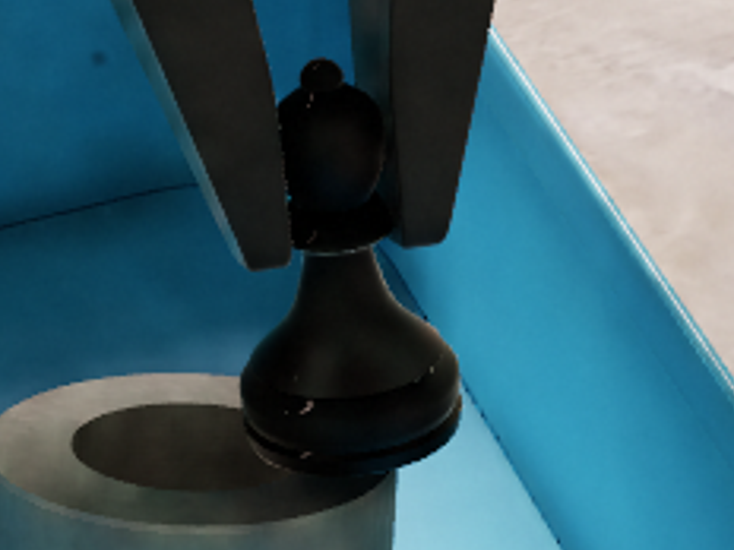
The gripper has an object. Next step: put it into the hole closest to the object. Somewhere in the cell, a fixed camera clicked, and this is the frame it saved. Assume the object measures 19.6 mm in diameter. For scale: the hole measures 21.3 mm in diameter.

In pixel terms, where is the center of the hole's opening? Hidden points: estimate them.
[190, 445]
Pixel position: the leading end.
[353, 427]
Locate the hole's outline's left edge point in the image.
[71, 440]
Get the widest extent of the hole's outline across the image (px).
238
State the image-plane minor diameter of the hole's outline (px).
88
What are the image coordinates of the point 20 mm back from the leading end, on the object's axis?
[334, 222]
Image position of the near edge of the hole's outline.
[185, 491]
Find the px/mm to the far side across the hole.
4.2
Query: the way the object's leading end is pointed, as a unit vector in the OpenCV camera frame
[0.10, 0.86, 0.50]
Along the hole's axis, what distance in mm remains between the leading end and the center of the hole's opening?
2 mm
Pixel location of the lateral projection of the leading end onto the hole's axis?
[191, 422]
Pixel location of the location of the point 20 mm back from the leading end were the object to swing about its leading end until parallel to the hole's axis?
[365, 213]
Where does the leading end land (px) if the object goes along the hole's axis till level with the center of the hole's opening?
[352, 451]
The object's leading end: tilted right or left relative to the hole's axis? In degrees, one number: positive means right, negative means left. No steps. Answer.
8
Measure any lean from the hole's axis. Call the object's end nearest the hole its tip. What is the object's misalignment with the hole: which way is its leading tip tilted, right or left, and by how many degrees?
Right, 8 degrees
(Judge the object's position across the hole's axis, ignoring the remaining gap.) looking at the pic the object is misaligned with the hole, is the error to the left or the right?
to the right
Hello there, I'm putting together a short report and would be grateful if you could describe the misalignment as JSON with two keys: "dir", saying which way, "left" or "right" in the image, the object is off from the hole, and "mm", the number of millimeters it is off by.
{"dir": "right", "mm": 15}
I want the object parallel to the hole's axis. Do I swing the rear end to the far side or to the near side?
Far side
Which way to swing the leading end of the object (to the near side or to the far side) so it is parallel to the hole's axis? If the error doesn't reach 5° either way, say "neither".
Near side
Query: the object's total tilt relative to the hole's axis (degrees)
10
